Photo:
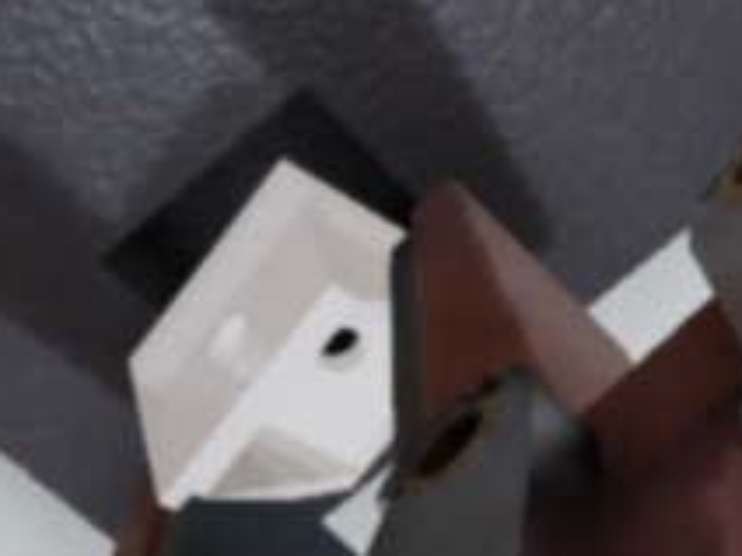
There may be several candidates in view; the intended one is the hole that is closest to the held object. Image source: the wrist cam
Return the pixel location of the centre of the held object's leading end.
x=314, y=323
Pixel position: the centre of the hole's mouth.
x=292, y=261
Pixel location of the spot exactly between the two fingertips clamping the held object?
x=385, y=427
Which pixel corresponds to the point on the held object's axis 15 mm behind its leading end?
x=352, y=425
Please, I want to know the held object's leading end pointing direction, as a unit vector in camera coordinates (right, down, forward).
[-0.21, -0.53, 0.82]
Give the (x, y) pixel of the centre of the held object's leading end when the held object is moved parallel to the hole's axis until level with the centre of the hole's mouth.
x=304, y=295
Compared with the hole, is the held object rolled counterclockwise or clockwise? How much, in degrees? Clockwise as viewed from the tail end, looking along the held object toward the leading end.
Counterclockwise, 13.4°
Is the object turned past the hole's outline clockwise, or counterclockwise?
counterclockwise
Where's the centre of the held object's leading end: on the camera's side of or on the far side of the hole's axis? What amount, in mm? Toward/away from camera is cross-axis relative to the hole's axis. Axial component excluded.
Far side, 3.5 mm
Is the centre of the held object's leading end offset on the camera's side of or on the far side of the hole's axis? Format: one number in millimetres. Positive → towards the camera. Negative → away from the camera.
-3.5
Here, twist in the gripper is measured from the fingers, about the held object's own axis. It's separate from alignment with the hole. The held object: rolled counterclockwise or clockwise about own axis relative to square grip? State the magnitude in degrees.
Counterclockwise, 9.1°
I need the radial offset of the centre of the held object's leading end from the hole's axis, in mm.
3.5 mm
